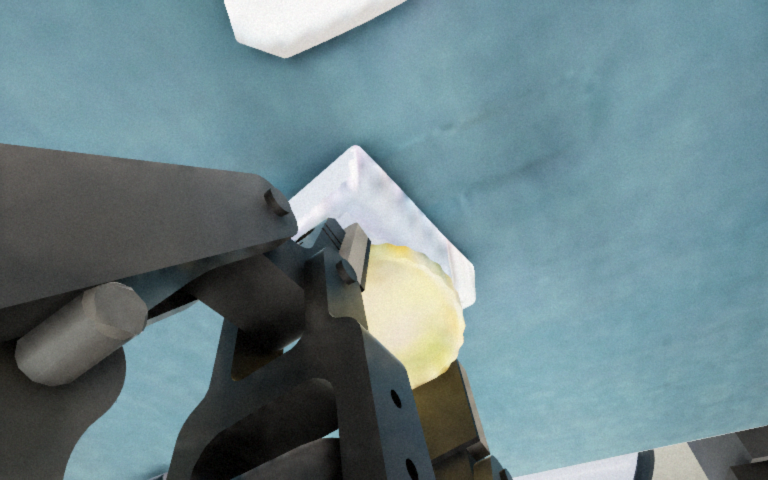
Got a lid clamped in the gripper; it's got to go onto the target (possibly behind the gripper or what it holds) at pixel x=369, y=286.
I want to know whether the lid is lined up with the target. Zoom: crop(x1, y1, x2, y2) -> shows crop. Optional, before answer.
crop(150, 30, 590, 470)
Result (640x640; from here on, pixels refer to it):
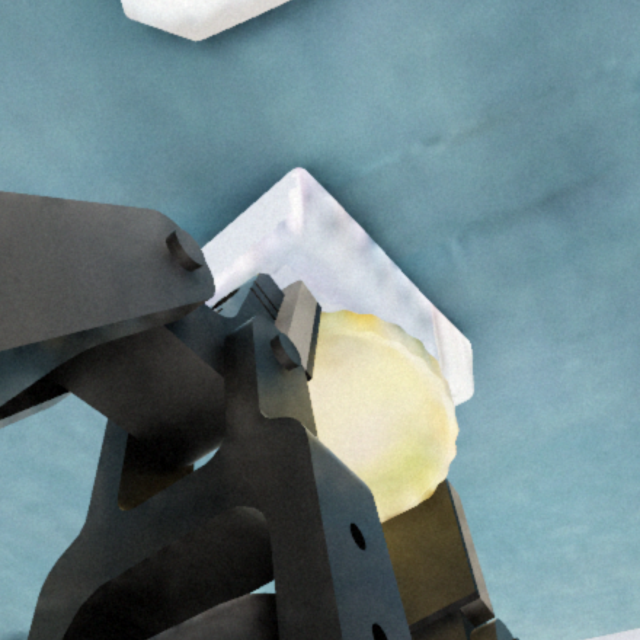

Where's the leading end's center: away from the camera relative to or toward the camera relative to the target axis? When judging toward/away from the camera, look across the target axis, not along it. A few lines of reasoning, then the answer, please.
Leading end at x=342, y=409, target at x=319, y=373
Gap along the axis ≈ 18.4 mm
Pushed straight on, it lands at x=339, y=350
Its miss has a component of 22.6 px toward the camera
Scale that way ≈ 2.85 px/mm
Offset = 22.6 / 2.85 = 7.9 mm
Answer: Toward

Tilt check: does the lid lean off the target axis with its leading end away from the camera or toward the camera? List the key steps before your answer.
Leading end at x=342, y=409
10 mm back along its center line: x=338, y=435
If it were straight, that would be at x=344, y=447
The difference has a component of 9.8 px toward the camera
At about 3.01 px/mm, that's 9.8 / 3.01 = 3.3 mm
Its rear end leans asin(3.3 / 10) = 19° that way, so its leading end points away from the camera
Answer: Away

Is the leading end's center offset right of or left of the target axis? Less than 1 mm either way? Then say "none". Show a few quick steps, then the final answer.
Leading end at x=342, y=409, target at x=319, y=373
Gap along the axis ≈ 18.4 mm
Pushed straight on, it lands at x=339, y=350
Its miss has a component of 21.3 px right
Scale that way ≈ 4.06 px/mm
Offset = 21.3 / 4.06 = 5.2 mm
Answer: Right

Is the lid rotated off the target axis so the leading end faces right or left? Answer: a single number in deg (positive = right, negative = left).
6

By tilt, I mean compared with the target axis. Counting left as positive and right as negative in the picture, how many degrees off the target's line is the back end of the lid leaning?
6°
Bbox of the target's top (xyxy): [140, 227, 477, 473]
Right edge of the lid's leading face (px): x=452, y=412
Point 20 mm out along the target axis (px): x=319, y=438
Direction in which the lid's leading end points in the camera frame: [0.08, -0.36, 0.93]
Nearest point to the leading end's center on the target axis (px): x=319, y=432
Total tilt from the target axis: 20 degrees
